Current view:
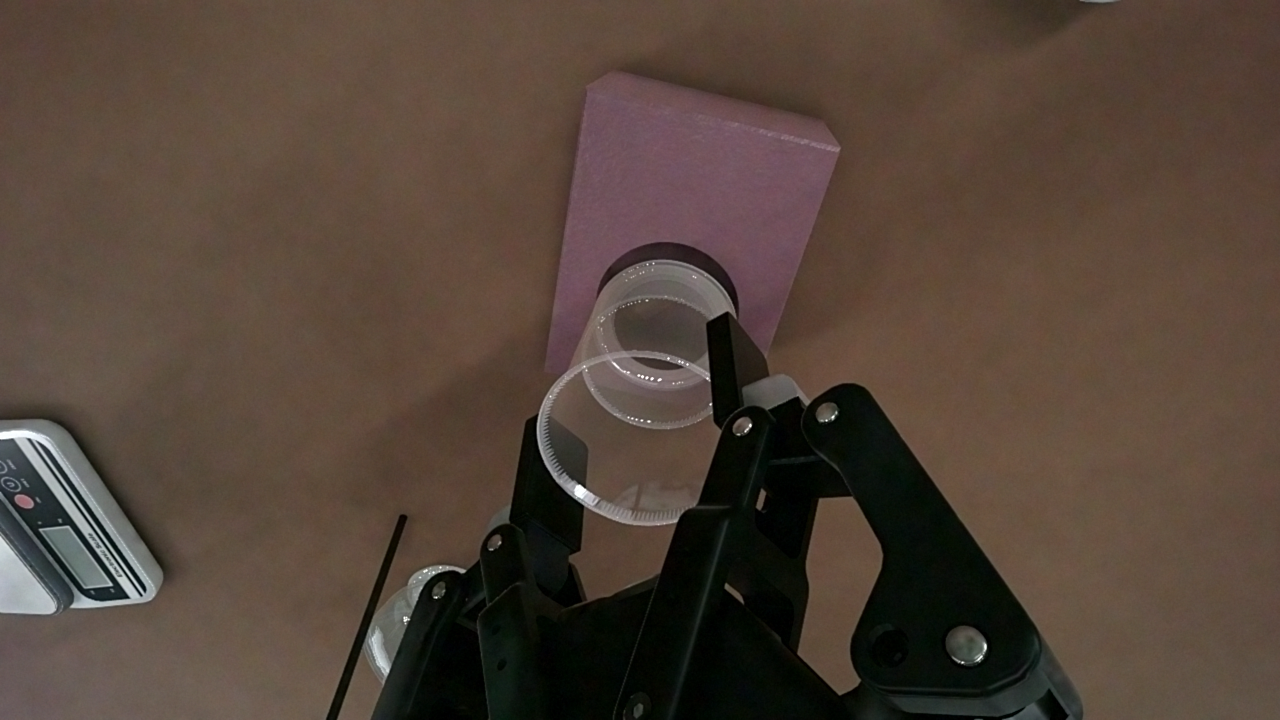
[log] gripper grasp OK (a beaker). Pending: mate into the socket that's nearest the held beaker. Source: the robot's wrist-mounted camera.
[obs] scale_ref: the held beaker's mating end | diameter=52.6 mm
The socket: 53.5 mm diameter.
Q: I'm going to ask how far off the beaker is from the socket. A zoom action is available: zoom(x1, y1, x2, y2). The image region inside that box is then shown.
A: zoom(520, 140, 840, 460)
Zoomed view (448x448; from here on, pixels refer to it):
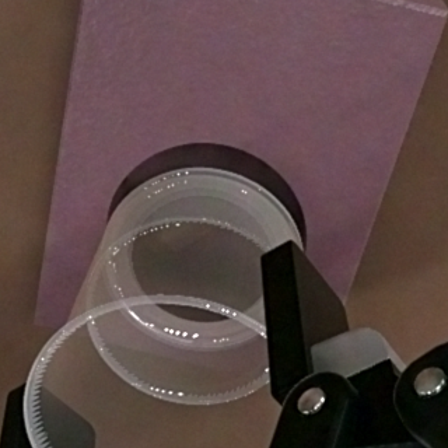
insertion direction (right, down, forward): [0.13, -0.49, 0.86]
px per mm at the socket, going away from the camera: 3.4
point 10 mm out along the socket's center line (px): (201, 256)
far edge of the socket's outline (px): (185, 323)
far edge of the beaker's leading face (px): (184, 339)
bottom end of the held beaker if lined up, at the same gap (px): (202, 247)
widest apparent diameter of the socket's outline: 201 px
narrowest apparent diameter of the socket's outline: 181 px

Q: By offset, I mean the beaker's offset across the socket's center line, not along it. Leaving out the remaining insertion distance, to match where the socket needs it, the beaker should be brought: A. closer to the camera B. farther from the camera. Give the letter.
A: A

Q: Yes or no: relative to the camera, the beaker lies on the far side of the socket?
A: Yes
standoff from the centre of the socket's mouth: 5.2 mm
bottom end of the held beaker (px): (202, 258)
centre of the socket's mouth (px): (204, 239)
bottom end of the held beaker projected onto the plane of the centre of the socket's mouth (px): (204, 249)
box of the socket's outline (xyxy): [106, 142, 306, 325]
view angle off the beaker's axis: 28°

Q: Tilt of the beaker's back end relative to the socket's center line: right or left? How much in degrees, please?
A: right, 1°

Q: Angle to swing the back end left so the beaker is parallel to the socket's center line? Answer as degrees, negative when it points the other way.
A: 1
